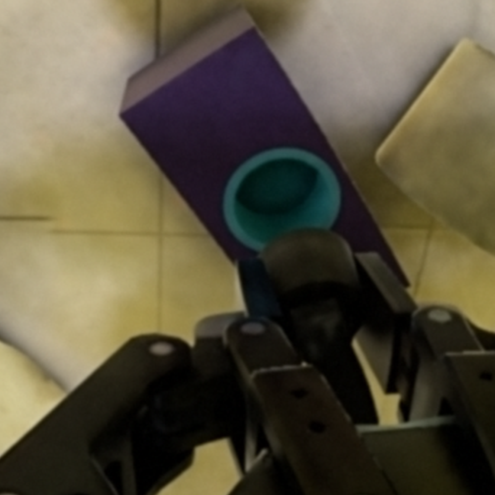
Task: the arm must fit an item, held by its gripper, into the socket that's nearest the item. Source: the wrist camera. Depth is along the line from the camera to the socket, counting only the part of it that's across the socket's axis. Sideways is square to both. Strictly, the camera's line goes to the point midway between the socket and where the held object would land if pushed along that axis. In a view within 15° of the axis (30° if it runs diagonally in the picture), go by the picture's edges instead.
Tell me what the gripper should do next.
Tilt the item's tail end 8.9° towards the camera, pivoting on its leading end. Move the item 5 mm towards the camera. Then slide it straight in.
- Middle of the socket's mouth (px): (282, 203)
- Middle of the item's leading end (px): (302, 265)
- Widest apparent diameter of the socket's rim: 98 px
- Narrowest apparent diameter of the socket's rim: 86 px
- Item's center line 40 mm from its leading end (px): (333, 380)
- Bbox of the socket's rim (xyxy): [234, 158, 330, 245]
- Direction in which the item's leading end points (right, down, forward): [-0.03, -0.65, 0.76]
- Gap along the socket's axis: 28 mm
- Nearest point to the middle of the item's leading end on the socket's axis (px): (297, 250)
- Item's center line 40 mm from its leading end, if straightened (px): (331, 361)
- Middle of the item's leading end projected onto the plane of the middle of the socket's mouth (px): (287, 216)
